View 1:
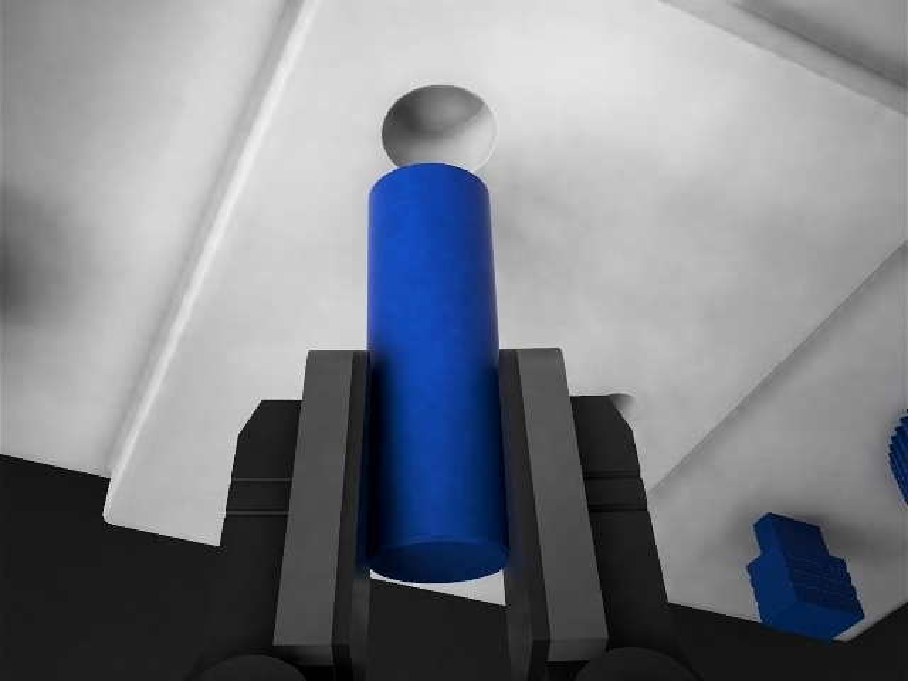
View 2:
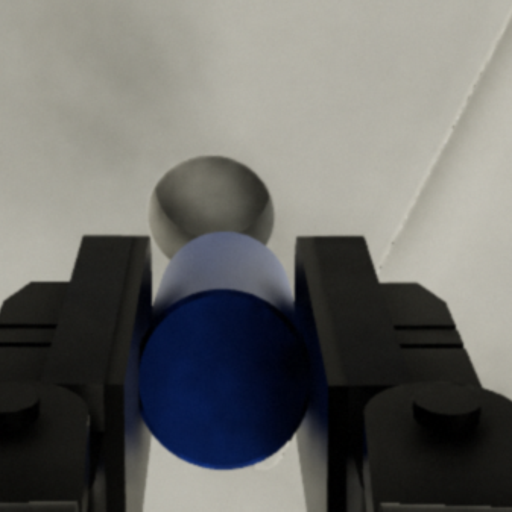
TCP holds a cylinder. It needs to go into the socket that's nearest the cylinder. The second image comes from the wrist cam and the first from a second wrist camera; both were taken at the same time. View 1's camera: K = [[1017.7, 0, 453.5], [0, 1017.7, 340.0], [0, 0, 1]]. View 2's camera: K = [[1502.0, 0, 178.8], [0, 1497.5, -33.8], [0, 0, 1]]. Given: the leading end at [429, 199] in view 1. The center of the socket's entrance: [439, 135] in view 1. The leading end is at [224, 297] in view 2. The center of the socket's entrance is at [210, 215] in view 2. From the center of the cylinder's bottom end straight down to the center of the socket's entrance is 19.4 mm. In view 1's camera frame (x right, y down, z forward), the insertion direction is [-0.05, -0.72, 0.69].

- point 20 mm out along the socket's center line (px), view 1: [445, 221]
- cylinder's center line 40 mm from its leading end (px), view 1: [436, 483]
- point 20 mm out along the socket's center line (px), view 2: [206, 272]
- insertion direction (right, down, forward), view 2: [0.04, -0.18, 0.98]
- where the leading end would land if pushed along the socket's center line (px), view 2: [227, 239]
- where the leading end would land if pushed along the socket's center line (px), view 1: [424, 116]

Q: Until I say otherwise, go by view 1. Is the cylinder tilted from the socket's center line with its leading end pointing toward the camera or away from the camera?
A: toward

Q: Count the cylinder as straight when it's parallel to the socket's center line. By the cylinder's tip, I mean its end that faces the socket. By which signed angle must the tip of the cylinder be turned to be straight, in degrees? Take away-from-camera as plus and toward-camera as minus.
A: +14.5°

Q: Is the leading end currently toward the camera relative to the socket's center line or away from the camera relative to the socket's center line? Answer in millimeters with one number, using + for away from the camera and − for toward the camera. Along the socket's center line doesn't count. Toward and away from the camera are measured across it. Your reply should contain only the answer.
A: -4

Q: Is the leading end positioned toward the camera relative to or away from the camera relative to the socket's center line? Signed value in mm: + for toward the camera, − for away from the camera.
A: +4

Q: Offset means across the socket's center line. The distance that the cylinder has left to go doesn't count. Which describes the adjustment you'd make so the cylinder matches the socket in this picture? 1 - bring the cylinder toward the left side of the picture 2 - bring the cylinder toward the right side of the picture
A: 2

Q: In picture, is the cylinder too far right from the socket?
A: No

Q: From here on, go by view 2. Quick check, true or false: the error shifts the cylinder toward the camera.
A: False
